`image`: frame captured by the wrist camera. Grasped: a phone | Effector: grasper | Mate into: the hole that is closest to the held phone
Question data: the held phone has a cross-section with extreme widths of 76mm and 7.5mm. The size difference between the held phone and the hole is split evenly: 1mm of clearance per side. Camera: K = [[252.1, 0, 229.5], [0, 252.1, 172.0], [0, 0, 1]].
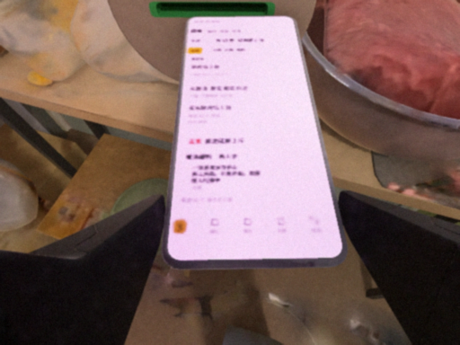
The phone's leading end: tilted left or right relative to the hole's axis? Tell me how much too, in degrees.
1° left

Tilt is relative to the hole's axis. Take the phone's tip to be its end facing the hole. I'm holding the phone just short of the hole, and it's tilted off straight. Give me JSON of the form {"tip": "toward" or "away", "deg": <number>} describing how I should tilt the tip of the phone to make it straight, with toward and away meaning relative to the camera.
{"tip": "away", "deg": 2}

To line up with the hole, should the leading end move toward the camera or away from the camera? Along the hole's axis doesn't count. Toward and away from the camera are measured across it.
Toward

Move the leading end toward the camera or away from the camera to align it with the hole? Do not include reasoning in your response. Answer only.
Toward
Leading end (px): (240, 19)
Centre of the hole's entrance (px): (212, 9)
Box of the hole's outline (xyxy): [155, 2, 268, 17]
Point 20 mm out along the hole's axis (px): (211, 26)
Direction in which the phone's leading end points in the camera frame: [-0.02, -0.89, 0.46]
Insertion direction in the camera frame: [0.00, -0.87, 0.50]
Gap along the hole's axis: 6.3 mm
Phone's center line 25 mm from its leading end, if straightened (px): (241, 41)
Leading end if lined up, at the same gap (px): (211, 14)
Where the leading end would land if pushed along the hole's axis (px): (240, 14)
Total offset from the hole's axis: 20.3 mm
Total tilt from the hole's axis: 2°
